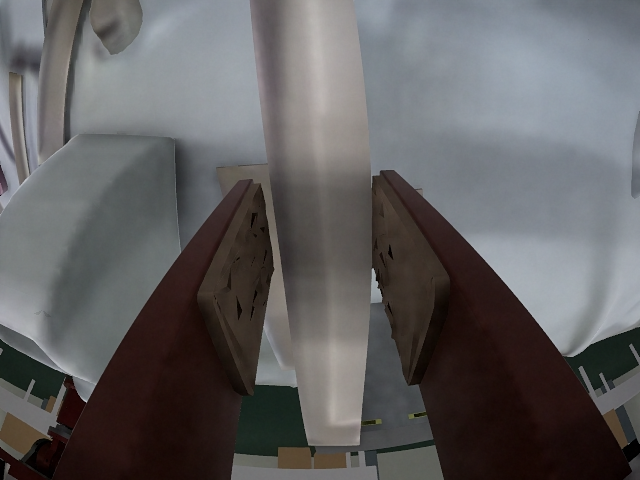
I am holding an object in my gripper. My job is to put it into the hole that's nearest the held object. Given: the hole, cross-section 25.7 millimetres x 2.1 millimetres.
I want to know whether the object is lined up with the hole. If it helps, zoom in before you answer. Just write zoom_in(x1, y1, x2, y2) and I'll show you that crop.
zoom_in(240, 320, 400, 480)
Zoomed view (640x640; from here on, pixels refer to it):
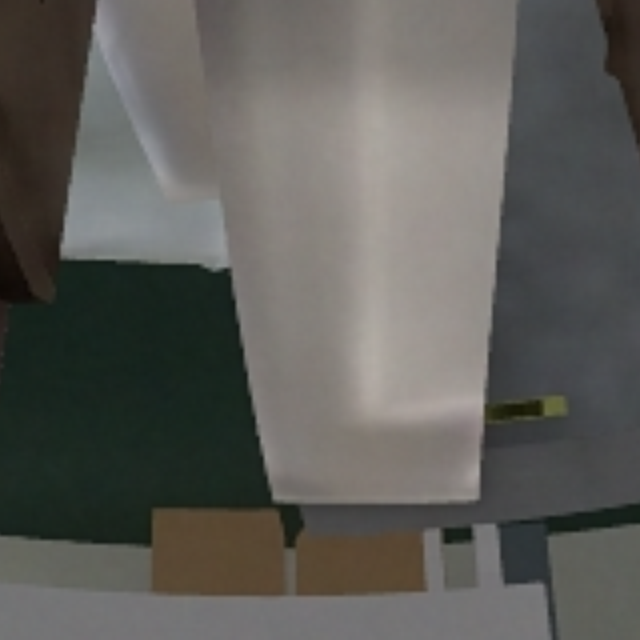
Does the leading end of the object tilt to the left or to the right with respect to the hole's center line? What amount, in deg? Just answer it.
1° right
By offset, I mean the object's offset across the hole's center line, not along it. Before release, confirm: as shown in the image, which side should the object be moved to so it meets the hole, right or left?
Right
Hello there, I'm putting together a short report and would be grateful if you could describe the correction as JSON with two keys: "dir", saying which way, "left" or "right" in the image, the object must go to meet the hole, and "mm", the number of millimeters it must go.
{"dir": "right", "mm": 9}
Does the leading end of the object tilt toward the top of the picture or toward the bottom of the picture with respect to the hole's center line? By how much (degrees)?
12° down
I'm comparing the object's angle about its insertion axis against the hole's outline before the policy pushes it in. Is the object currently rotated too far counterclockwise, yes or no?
No.
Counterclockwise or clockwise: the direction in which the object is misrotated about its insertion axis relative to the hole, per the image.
clockwise
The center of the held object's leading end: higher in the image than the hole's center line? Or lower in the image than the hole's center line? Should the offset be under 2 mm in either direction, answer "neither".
lower
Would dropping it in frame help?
No
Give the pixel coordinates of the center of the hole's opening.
(443, 418)
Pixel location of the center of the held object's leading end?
(375, 500)
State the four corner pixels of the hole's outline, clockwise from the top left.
(342, 418), (541, 399), (544, 414), (343, 433)
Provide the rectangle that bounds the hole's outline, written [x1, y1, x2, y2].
[342, 399, 544, 433]
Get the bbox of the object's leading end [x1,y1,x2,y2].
[273, 493, 477, 504]
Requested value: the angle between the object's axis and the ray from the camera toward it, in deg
24
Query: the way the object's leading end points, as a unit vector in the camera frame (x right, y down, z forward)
[0.07, 0.90, 0.43]
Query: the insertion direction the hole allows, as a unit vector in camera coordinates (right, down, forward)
[0.05, 0.79, 0.61]
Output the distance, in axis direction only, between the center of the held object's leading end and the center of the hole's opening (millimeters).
2
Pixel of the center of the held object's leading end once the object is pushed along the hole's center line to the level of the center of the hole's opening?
(375, 504)
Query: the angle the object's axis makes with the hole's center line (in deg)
12
